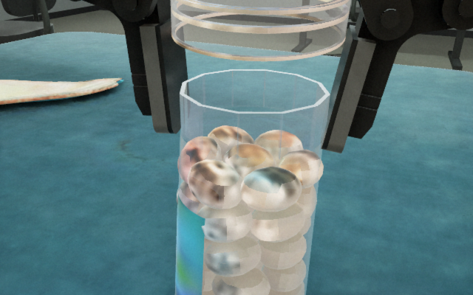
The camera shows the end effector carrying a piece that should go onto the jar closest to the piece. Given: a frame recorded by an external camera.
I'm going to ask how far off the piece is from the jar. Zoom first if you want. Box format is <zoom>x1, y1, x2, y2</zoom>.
<zoom>90, 0, 350, 260</zoom>
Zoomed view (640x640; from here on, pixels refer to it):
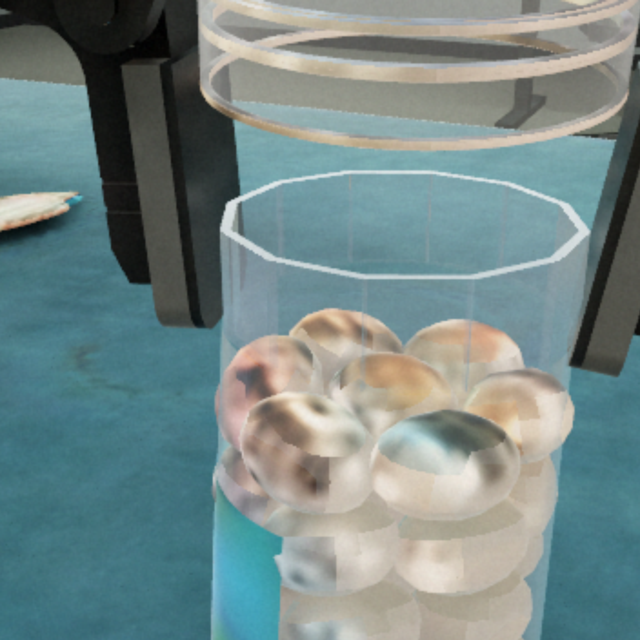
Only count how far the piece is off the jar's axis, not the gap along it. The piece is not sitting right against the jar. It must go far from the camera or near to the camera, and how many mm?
Near to the camera, by 5 mm.
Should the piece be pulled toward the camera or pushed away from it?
pulled
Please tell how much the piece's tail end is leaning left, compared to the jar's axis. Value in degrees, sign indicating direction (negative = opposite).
0
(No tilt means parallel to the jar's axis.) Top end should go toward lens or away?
away
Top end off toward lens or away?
toward
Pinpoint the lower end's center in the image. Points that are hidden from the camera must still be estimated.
x=412, y=82
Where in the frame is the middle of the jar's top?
x=402, y=216
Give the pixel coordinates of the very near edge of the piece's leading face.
x=410, y=152
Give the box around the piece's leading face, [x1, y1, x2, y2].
[200, 33, 627, 152]
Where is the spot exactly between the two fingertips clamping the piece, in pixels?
x=395, y=314
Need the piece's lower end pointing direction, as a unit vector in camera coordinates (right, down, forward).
[-0.01, 0.86, 0.51]
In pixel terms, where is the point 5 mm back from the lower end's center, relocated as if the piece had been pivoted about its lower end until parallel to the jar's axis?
x=413, y=43
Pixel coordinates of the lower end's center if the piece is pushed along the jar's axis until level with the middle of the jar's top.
x=407, y=206
